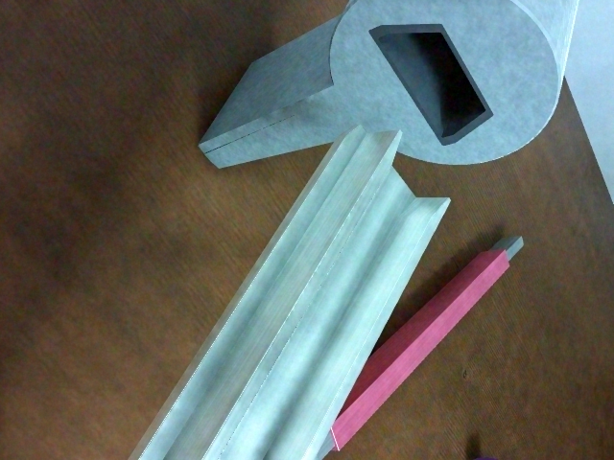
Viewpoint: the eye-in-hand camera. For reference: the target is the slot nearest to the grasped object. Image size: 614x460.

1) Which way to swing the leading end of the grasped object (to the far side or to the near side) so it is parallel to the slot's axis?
Far side

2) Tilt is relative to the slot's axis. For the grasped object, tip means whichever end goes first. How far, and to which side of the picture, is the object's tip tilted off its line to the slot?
7.9° to the right

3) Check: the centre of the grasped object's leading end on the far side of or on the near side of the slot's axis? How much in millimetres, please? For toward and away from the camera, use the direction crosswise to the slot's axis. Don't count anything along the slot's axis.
Far side, 0.3 mm

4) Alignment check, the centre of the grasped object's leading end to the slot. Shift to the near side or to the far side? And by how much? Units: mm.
Near side, 0.3 mm
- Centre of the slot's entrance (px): [437, 82]
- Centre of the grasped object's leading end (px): [405, 167]
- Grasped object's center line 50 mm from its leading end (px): [288, 369]
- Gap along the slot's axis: 28.9 mm
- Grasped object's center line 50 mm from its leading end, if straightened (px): [327, 370]
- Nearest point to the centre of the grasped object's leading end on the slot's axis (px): [405, 166]
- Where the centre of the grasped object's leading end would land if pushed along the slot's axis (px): [437, 83]
